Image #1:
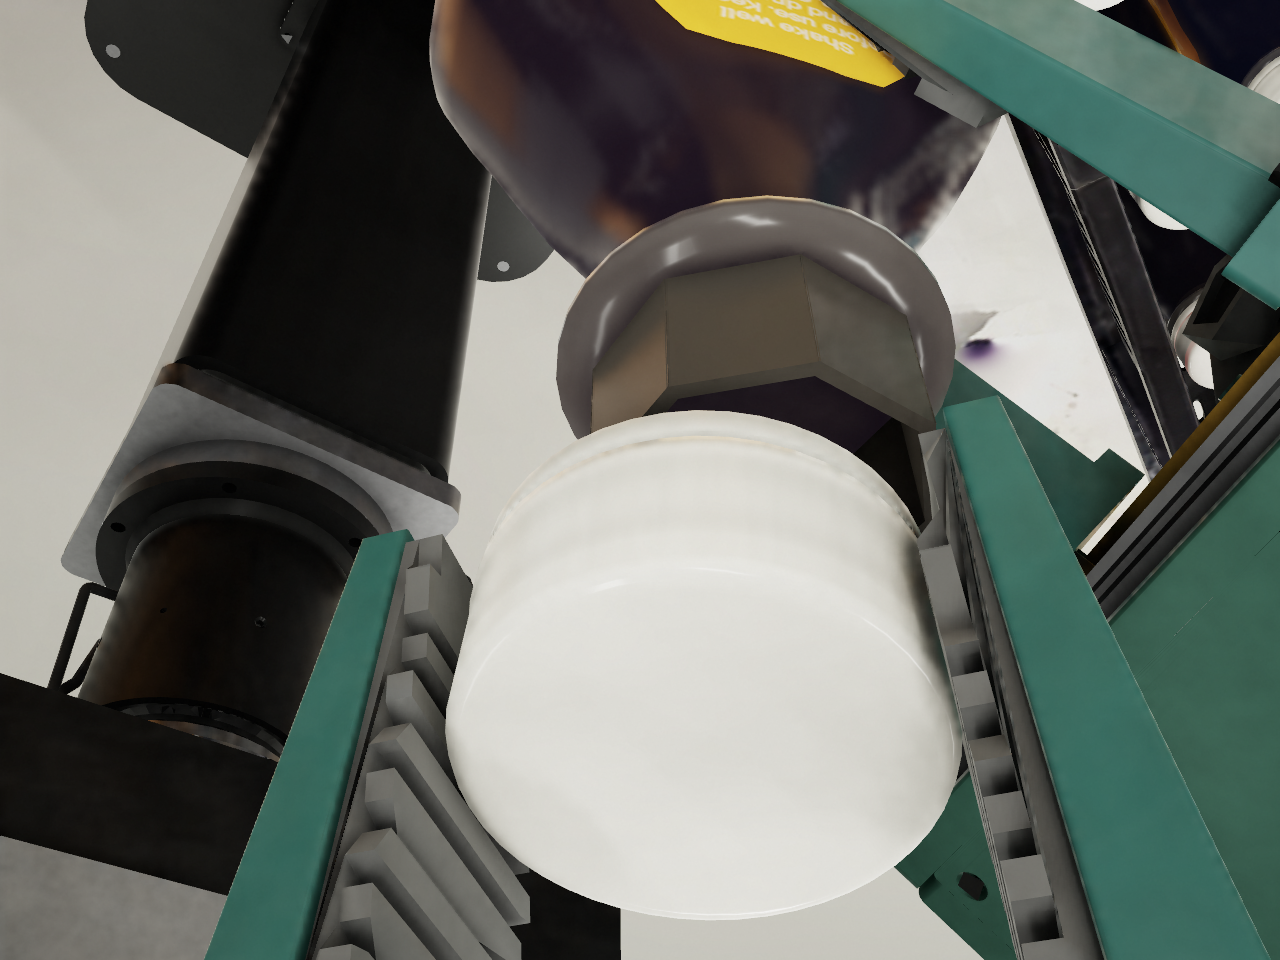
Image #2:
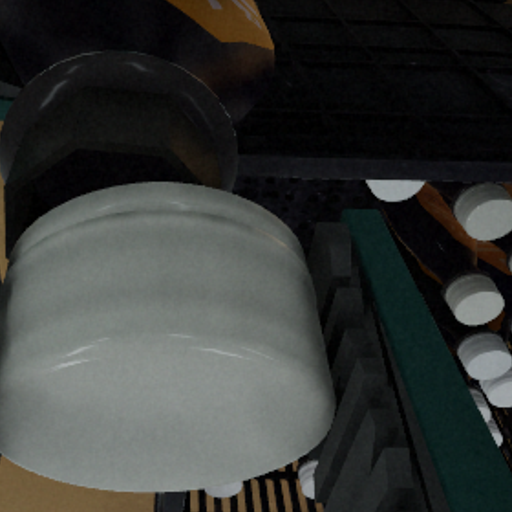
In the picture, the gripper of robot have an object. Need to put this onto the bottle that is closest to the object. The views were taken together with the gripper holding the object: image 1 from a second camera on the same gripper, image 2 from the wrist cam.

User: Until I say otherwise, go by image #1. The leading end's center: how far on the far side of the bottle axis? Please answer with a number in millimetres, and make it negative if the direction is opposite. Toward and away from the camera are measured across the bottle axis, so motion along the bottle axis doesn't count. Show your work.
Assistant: Image #1: leading end at [704, 596], bottle at [767, 503]
Image #2: leading end at [158, 281], bottle at [113, 234]
Let g be the gap along the axis, d the offset away from image #1's camera, and s the offset to the right in image #1
s ≈ -6.1 mm
In image #1 it looks 7.0 mm out along the axis: 0.72 g + 0.69 d + 0.03 s = 7.0
In image #2 it looks 5.3 mm out along the axis: 0.64 g - 0.76 d - 0.06 s = 5.3
Solving: g = 9.0 mm, d = 1.1 mm
Answer: 1.1
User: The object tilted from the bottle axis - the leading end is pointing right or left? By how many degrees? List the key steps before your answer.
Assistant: Leading end at [704, 596]
10 mm back along its center line: [702, 681]
If it were straight, that would be at [711, 697]
The difference has a component of 7.5 px left
At about 13.05 px/mm, that's 7.5 / 13.05 = 0.6 mm
Its tail end leans asin(0.6 / 10) = 3° that way, so its leading end points right
Answer: right, 3°
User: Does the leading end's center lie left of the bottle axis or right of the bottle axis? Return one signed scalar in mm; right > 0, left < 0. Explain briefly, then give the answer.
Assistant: Leading end at [704, 596], bottle at [767, 503]
Gap along the axis ≈ 8.9 mm
Pushed straight on, it lands at [698, 518]
Its miss has a component of 69.6 px left
Scale that way ≈ 11.39 px/mm
Offset = 69.6 / 11.39 = 6.1 mm
Answer: -6.1
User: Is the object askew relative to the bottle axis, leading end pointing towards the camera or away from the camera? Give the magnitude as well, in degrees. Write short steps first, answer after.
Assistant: If it were straight, the object would be seen about 50° from end-on
It's seen about 40° from end-on
Its tail end leans 50 - 40 = 10° towards the camera, so its leading end points away from the camera
Answer: away, 10°
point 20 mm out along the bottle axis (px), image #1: [792, 693]
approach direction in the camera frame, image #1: [-0.02, -0.70, 0.71]
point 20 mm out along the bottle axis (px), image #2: [100, 352]
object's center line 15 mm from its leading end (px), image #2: [159, 400]
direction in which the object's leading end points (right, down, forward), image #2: [-0.03, -0.68, 0.73]
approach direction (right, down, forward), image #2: [-0.01, -0.52, 0.85]
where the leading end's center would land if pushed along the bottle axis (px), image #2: [158, 235]
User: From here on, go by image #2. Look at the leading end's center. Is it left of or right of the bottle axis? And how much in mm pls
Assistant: right, 6.2 mm
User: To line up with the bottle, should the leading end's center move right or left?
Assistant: left
